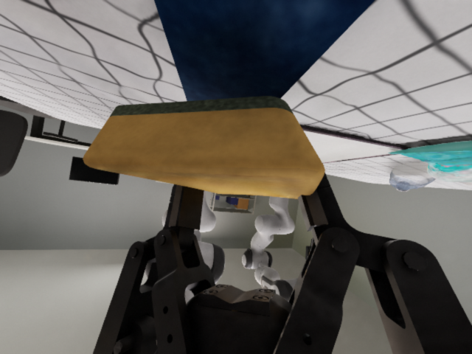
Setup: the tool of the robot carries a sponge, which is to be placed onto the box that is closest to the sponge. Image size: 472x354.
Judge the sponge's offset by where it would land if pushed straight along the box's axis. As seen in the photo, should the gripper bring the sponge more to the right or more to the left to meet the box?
It should bring it more to the left.
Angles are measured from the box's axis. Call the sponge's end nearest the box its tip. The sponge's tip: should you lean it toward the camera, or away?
toward
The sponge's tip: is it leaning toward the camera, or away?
away
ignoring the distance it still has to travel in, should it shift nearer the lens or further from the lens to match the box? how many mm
nearer the lens, 13.8 mm
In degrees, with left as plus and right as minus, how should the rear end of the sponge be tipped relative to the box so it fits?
+3°
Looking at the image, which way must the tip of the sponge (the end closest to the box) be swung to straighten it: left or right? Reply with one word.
right
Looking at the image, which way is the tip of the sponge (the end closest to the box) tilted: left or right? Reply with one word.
left
